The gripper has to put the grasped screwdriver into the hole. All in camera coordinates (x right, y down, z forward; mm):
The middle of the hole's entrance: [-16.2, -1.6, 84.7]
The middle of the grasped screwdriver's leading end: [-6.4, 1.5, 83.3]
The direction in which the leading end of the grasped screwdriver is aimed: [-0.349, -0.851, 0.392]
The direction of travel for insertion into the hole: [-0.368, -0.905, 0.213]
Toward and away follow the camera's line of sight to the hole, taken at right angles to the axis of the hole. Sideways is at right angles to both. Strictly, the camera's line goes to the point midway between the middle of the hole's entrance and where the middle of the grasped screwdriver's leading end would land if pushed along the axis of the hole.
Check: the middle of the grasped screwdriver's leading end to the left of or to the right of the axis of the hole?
Right
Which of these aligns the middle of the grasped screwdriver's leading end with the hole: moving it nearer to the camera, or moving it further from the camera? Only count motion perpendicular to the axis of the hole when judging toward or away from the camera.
Further
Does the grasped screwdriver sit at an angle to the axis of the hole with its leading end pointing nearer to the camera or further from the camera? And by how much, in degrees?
11° further
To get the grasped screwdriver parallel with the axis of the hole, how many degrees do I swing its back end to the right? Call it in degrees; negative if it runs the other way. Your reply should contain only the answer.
+1
